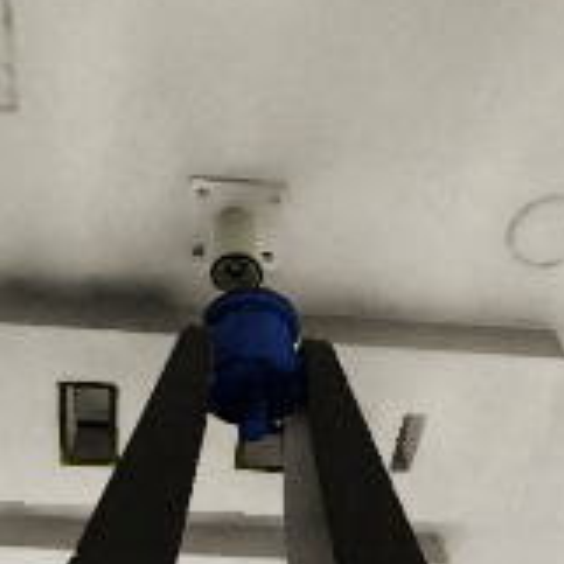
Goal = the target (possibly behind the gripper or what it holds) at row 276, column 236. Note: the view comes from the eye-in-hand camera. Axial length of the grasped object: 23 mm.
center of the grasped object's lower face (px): (249, 321)
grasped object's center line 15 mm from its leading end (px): (252, 391)
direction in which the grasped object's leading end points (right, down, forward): [-0.02, -0.51, 0.86]
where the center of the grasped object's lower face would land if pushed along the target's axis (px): (248, 291)
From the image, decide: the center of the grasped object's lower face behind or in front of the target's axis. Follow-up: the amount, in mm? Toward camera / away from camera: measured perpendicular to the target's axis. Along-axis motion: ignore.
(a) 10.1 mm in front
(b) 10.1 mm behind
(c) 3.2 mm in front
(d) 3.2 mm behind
d
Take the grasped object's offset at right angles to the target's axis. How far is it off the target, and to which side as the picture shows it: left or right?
2.0 mm to the right
